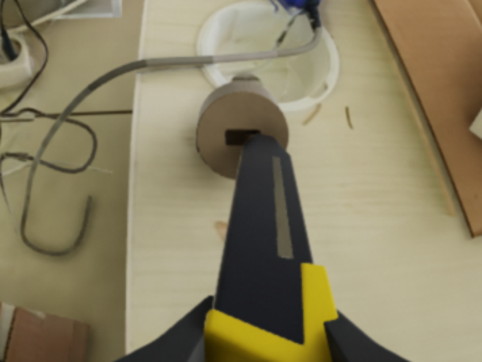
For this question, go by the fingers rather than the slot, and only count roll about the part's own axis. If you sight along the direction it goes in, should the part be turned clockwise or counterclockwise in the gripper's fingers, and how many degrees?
Counterclockwise, 11.3 degrees
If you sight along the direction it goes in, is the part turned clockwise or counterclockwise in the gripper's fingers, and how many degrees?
Clockwise, 11.3 degrees
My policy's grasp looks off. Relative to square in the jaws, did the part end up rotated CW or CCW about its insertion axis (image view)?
CW
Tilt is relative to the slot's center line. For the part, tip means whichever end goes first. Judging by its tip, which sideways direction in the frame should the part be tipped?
Left
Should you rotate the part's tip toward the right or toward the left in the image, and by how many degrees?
Toward the left, 5.5°
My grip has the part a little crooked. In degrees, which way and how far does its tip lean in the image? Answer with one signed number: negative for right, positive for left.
-5.5°
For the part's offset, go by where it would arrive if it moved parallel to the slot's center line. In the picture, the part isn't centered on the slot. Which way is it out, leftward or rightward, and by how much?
Rightward, 9 mm
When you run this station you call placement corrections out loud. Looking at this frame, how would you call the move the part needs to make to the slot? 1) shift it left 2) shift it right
1
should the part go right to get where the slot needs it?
no
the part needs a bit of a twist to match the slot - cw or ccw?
ccw
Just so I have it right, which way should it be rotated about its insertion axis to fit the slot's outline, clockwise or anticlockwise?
Anticlockwise
